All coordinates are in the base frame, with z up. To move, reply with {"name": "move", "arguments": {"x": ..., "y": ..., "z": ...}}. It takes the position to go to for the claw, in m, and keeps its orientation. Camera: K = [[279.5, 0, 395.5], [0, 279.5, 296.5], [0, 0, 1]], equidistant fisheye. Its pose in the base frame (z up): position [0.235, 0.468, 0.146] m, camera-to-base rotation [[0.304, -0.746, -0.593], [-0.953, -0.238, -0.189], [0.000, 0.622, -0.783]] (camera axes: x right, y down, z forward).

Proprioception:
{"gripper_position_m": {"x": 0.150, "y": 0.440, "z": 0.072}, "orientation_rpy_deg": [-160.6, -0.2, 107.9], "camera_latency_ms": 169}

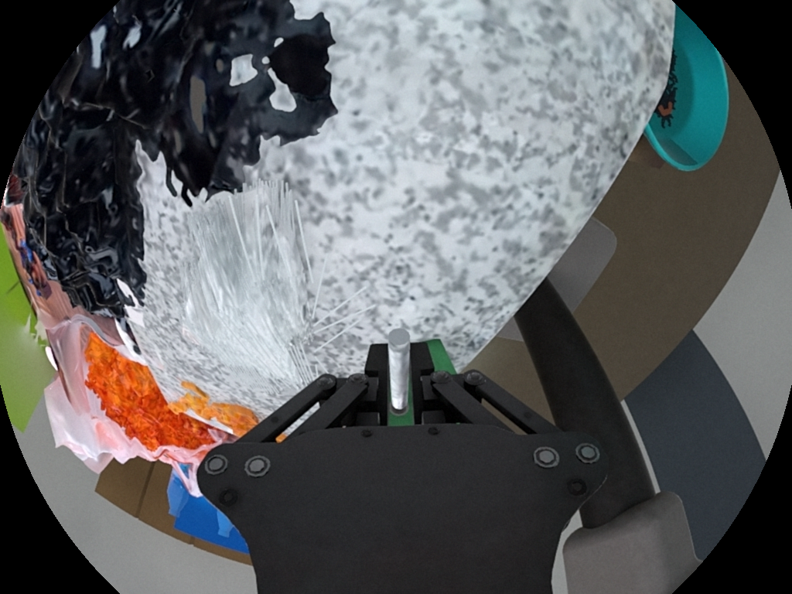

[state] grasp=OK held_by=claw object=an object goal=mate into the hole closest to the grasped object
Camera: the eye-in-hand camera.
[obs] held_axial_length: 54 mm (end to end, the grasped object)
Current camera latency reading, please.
169 ms

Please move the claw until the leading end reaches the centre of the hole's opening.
{"name": "move", "arguments": {"x": 0.141, "y": 0.438, "z": 0.070}}
